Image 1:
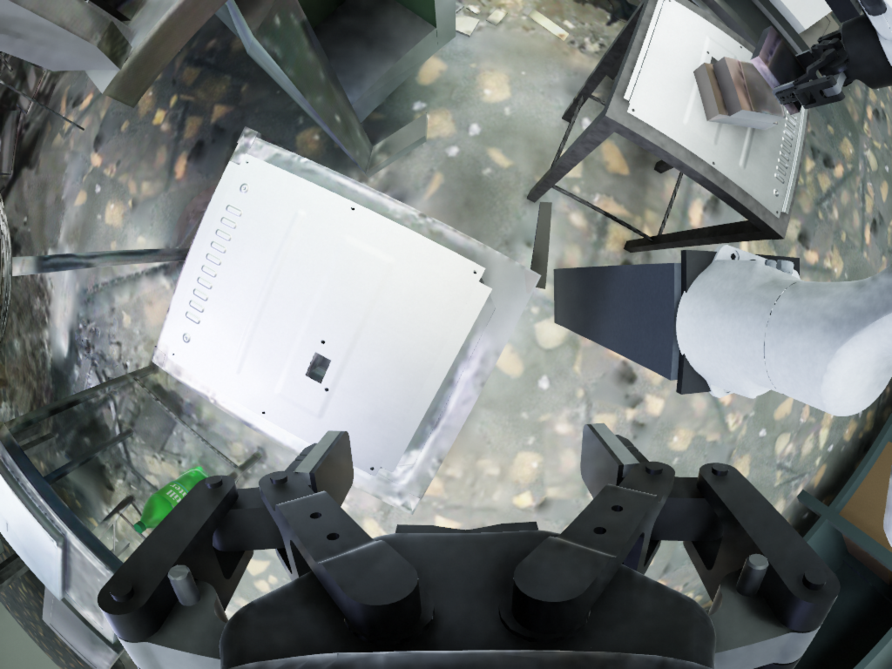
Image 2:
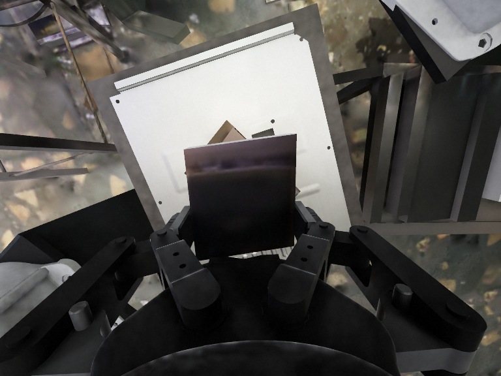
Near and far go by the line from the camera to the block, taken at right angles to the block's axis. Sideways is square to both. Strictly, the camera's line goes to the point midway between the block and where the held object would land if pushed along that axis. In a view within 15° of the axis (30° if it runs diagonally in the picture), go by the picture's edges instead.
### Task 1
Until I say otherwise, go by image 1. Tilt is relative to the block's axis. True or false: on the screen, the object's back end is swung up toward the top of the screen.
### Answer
False

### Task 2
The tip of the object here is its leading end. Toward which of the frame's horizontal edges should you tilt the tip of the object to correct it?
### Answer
Toward the bottom edge

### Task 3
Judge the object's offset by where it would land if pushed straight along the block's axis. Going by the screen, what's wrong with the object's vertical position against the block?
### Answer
It's high

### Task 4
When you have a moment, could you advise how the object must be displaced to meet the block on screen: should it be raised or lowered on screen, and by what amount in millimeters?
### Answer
Lowered, 4.6 mm

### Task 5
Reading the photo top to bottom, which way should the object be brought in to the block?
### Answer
Toward the bottom
